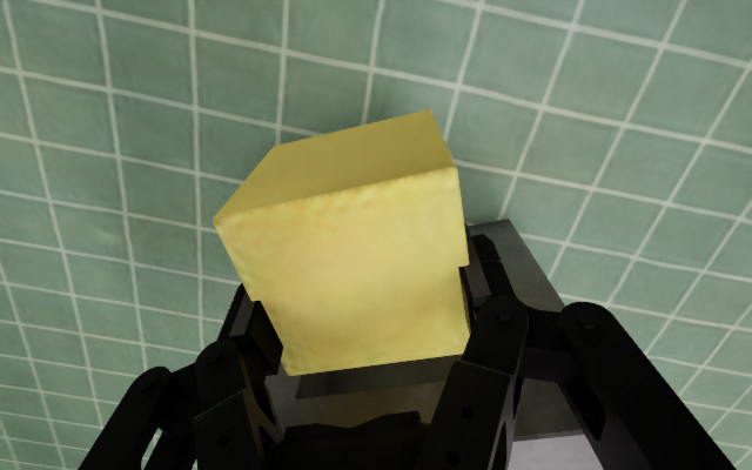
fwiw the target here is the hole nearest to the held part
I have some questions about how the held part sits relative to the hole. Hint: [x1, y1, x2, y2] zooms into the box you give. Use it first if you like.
[190, 50, 590, 450]
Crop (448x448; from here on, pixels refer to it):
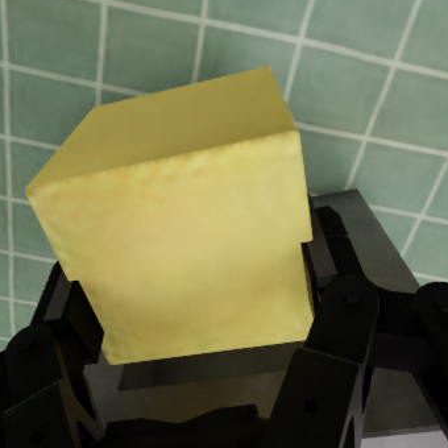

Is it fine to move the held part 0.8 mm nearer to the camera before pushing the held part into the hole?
No. That move goes the wrong way. Swing the held part's tail end 3° further from the camera, pivoting on its leading end. Move the held part 0.8 mm further from the camera. Then guide it straight in.

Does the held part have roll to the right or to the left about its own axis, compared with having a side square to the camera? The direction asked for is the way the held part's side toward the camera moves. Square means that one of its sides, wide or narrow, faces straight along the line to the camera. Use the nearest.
left

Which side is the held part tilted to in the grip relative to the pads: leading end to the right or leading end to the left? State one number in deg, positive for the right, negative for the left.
-1

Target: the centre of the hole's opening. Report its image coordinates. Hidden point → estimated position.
(221, 309)

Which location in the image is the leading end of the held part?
(215, 284)

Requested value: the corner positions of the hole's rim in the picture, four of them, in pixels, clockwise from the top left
(149, 272), (298, 248), (330, 364), (117, 391)

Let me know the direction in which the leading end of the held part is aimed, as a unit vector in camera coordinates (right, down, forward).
[0.21, 0.84, 0.49]

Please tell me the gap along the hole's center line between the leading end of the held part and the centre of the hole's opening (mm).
13.6 mm

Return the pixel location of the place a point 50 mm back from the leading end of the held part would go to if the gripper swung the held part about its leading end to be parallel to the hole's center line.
(183, 168)

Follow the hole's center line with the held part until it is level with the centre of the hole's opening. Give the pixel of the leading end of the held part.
(222, 310)
